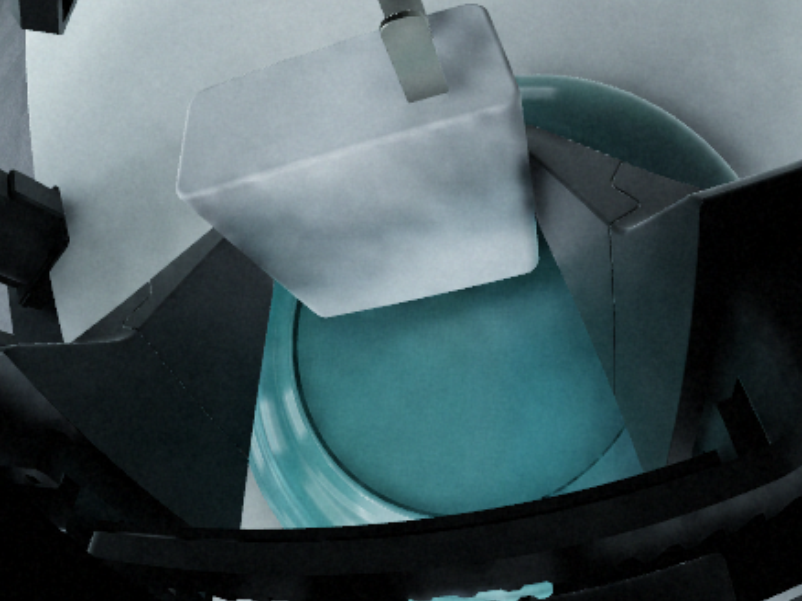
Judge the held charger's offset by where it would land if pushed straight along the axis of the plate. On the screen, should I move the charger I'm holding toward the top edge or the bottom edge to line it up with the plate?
bottom
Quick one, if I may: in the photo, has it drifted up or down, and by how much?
Up, 16.4 mm
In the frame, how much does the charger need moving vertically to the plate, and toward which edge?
16.4 mm, toward the bottom edge
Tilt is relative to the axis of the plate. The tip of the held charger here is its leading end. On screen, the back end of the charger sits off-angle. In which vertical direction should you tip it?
Down
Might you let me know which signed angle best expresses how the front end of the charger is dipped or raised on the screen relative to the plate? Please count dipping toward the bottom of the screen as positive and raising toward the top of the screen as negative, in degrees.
+4.8°
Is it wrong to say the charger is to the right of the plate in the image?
Yes
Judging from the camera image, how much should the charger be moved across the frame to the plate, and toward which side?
7.4 mm toward the right
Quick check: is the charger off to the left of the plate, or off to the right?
It's off to the left.
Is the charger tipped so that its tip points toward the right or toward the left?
Its tip points toward the left.
